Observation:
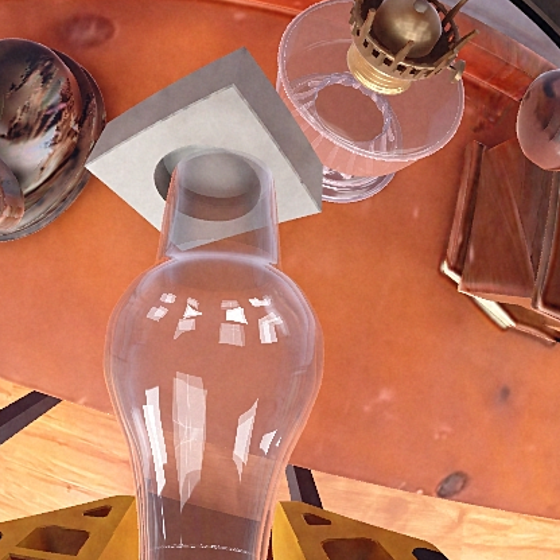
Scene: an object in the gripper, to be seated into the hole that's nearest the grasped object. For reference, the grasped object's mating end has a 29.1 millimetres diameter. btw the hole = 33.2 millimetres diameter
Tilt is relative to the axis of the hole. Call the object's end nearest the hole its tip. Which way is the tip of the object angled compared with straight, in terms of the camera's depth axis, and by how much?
Toward the camera, 7°
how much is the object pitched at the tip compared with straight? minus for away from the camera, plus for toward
+7°
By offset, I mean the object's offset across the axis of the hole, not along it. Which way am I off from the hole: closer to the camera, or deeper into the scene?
Closer to the camera.
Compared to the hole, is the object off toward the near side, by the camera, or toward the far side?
Toward the near side, 12 mm.
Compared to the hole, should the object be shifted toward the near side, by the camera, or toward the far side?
Toward the far side, 12 mm.
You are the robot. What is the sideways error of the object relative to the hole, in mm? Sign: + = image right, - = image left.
+4 mm
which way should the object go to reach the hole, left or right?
left
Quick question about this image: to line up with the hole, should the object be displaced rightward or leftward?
It should be displaced leftward.
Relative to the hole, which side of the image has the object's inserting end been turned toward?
Left
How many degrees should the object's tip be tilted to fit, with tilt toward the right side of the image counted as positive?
8°
